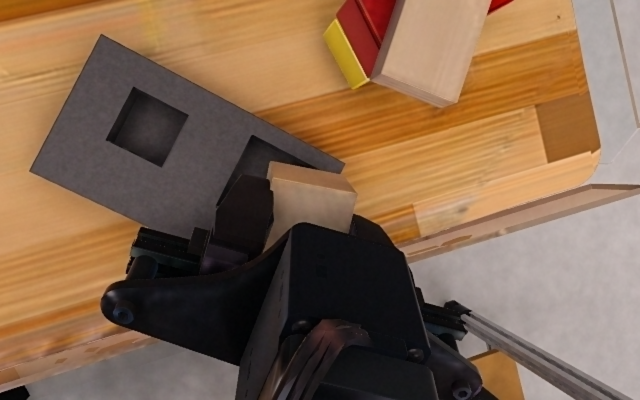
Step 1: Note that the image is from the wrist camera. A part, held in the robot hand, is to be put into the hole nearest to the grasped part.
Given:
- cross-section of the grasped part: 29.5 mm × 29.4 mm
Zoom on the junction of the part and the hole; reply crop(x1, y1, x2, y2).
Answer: crop(140, 50, 430, 340)
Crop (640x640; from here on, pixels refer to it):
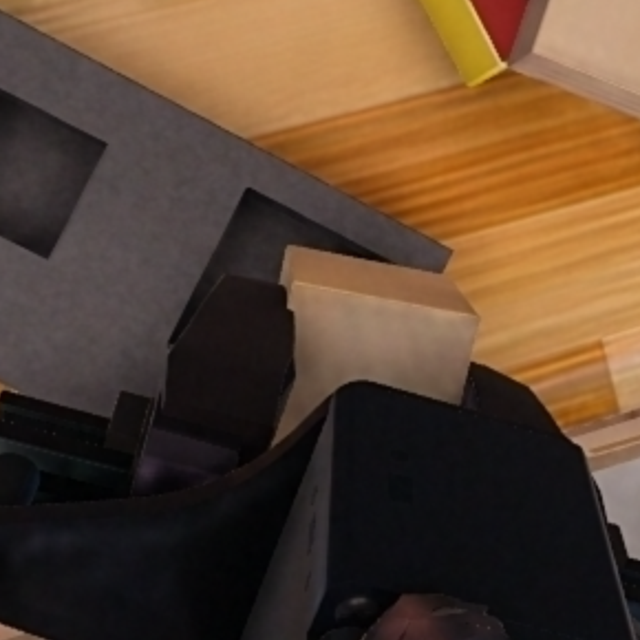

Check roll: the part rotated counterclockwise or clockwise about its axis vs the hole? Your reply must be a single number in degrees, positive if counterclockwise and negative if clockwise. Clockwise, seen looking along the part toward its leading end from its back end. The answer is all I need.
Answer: 16

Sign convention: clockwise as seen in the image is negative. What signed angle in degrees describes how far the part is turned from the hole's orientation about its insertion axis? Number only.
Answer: 16

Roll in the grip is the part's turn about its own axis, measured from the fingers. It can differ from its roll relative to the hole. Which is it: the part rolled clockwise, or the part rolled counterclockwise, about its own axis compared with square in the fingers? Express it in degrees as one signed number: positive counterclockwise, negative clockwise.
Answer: 6

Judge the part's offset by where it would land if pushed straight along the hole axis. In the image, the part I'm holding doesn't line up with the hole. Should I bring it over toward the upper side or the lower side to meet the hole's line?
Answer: upper

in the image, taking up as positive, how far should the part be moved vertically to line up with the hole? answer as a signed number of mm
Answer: +5.6 mm

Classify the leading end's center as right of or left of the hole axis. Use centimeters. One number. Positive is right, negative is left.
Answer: 1.08

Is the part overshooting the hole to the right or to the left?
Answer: right

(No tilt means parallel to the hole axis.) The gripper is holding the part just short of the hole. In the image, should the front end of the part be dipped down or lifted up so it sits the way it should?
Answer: down

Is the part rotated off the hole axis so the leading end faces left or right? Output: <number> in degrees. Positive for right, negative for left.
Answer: 4

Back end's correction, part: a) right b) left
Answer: a

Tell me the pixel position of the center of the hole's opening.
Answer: (286, 307)

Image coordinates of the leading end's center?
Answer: (352, 339)

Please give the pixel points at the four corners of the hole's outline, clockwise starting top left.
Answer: (247, 185), (404, 268), (325, 425), (164, 347)

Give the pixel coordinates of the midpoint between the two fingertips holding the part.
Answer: (359, 375)

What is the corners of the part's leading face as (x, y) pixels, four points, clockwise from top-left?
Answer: (286, 243), (451, 275), (414, 431), (254, 403)

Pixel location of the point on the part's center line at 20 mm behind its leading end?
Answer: (362, 372)

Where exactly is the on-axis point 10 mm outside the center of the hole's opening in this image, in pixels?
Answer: (292, 309)

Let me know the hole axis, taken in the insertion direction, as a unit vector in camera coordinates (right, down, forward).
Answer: [-0.18, -0.05, 0.98]

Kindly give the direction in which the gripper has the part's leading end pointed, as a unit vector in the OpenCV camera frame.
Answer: [-0.12, -0.26, 0.96]

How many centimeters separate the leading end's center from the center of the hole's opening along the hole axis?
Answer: Can't tell exactly when looking along the axis: probably 0.00 to 2.10 cm. A side view would help.

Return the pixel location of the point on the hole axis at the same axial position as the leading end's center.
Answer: (291, 308)

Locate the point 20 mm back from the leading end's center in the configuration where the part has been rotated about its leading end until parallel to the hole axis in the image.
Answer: (370, 347)

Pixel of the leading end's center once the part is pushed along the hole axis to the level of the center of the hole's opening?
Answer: (345, 337)
